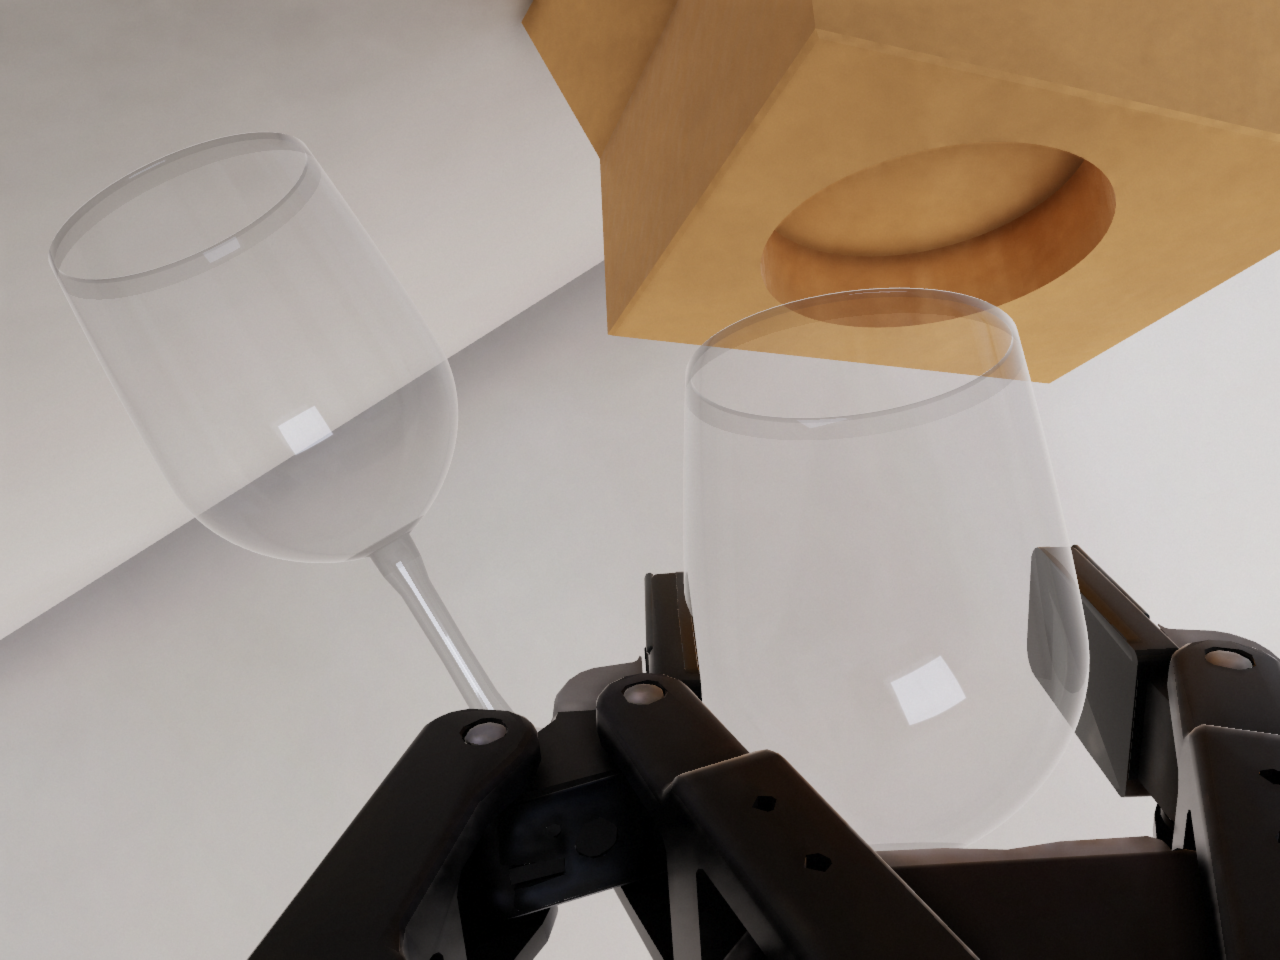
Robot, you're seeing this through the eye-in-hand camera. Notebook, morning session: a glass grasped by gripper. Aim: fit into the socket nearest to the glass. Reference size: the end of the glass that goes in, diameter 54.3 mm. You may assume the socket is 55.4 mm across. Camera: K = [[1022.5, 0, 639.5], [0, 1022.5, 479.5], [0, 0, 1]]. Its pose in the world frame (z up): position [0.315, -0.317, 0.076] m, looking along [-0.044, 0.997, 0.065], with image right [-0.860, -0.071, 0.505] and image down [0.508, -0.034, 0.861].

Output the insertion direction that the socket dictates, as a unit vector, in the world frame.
[-0.45, 0.35, -0.82]

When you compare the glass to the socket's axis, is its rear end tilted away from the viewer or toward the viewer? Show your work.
Leading end at (846, 361)
50 mm back along its center line: (882, 677)
If it were straight, that would be at (886, 675)
The difference has a component of 1.2 px away from the viewer
At about 0.91 px/mm, that's 1.2 / 0.91 = 1.3 mm
Its rear end leans asin(1.3 / 50) = 1° that way, so its leading end points toward the viewer
Final answer: away

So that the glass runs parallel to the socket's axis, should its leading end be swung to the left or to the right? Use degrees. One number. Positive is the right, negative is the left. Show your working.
Leading end at (846, 361)
50 mm back along its center line: (882, 677)
If it were straight, that would be at (886, 675)
The difference has a component of 4.4 px to the left
At about 7.01 px/mm, that's 4.4 / 7.01 = 0.6 mm
Its rear end leans asin(0.6 / 50) = 1° that way, so its leading end points to the right
Final answer: -1

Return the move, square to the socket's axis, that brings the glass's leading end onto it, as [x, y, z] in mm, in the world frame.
[-13.8, -4.3, 5.8]
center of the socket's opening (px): (931, 249)
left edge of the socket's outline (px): (762, 280)
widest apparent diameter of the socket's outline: 363 px
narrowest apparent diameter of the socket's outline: 170 px
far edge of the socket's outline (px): (934, 322)
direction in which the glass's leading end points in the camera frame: [-0.05, -0.96, 0.29]
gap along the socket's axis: 17.6 mm
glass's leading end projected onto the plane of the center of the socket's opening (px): (834, 265)
